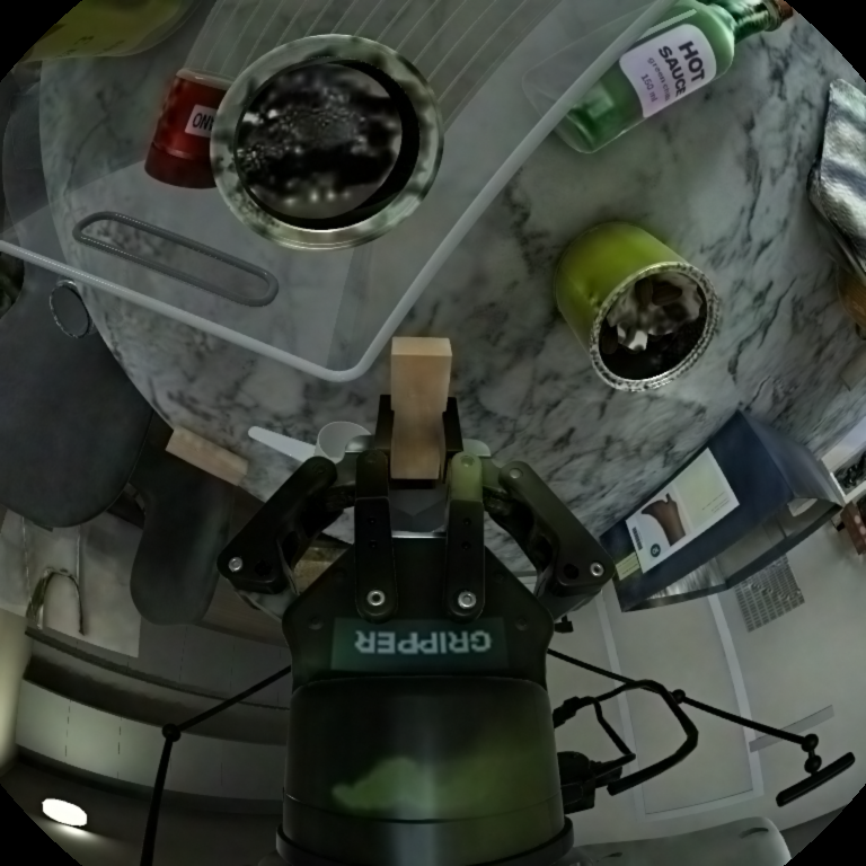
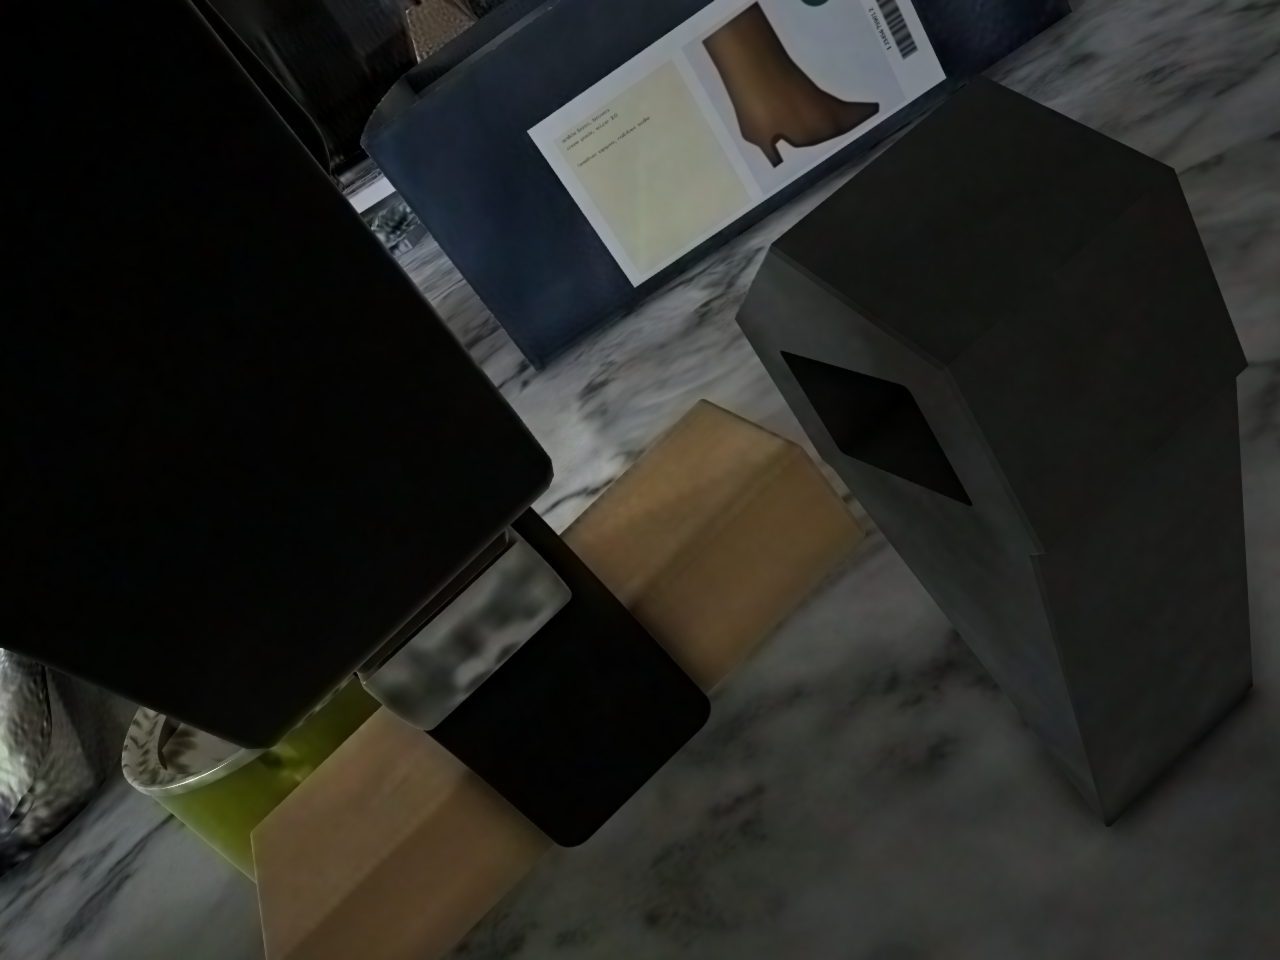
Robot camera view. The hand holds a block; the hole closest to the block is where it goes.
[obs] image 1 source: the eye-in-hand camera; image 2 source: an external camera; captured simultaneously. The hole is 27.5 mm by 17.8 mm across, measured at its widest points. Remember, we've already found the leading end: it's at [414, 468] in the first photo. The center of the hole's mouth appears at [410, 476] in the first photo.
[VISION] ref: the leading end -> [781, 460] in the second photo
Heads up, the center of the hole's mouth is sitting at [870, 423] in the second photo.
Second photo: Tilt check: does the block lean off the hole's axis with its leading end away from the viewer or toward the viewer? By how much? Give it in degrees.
toward, 3 deg

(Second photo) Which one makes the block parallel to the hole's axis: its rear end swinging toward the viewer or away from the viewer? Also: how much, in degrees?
toward, 3 deg
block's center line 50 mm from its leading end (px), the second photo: [472, 762]
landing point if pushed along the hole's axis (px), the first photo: [414, 480]
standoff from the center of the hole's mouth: 11 mm
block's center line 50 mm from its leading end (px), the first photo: [418, 394]
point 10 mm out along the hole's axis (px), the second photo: [808, 476]

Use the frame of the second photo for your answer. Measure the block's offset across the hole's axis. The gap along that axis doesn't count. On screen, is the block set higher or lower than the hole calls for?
higher

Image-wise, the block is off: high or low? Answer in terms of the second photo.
High

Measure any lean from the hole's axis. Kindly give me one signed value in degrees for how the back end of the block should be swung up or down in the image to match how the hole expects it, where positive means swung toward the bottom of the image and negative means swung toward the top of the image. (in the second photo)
-3°
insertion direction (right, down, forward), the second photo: [0.76, -0.64, 0.15]
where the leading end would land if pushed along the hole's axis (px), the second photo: [850, 401]

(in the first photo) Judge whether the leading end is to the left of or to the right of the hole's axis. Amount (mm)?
right, 2 mm

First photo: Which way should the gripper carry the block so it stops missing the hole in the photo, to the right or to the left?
It should carry it to the left.

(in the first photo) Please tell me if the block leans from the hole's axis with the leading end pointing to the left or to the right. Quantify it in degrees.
left, 1 deg
